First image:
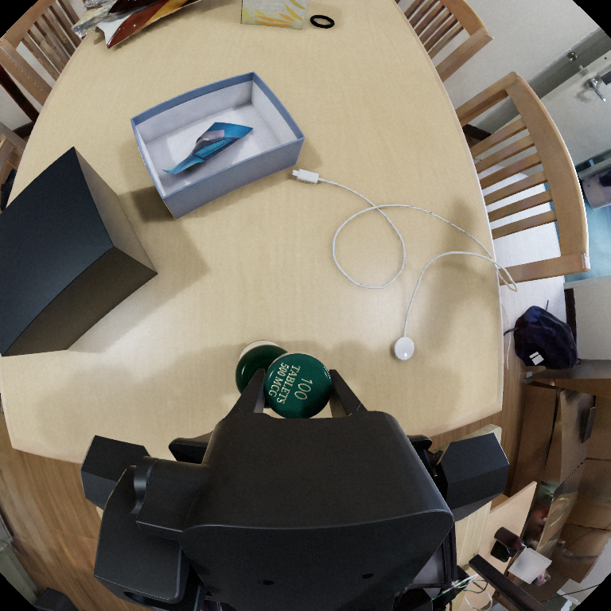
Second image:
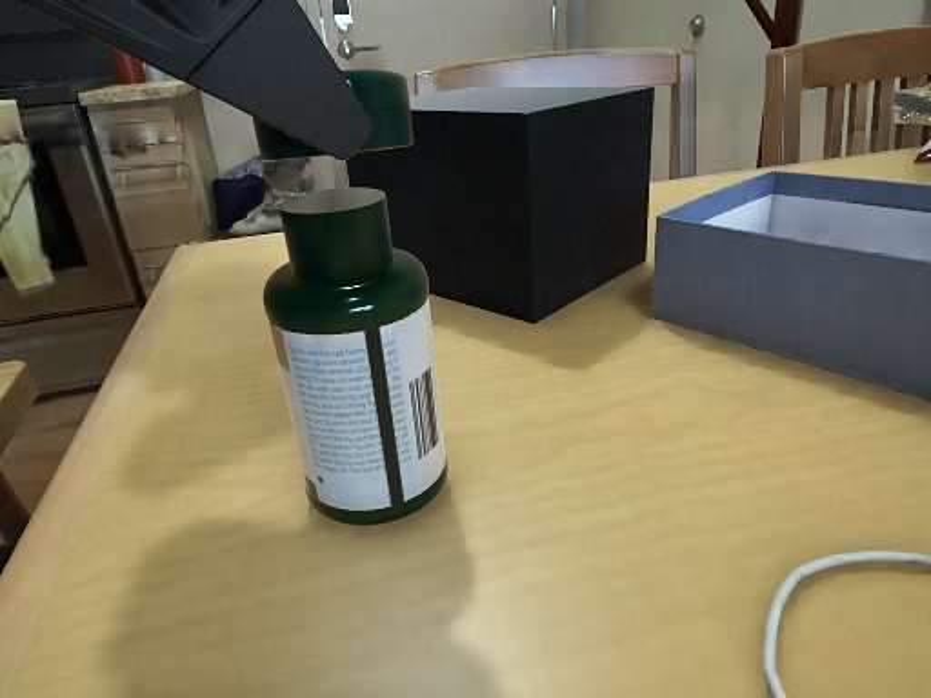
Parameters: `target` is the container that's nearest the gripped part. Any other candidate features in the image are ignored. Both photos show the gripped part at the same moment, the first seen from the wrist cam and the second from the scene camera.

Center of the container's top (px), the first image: (270, 384)
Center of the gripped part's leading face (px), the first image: (296, 382)
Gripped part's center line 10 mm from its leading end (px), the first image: (297, 385)
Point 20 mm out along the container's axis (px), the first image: (273, 390)
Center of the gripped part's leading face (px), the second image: (339, 153)
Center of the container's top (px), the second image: (332, 199)
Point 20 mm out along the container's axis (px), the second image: (321, 128)
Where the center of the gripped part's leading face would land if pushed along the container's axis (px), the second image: (347, 210)
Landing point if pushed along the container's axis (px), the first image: (293, 377)

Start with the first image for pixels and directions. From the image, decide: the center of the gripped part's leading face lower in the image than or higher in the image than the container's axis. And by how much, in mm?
4.0 mm higher

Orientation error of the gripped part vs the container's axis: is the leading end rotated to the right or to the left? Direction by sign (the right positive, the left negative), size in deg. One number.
+8

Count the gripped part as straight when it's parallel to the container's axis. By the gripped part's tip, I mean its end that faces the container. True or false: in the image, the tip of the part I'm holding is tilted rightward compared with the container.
True
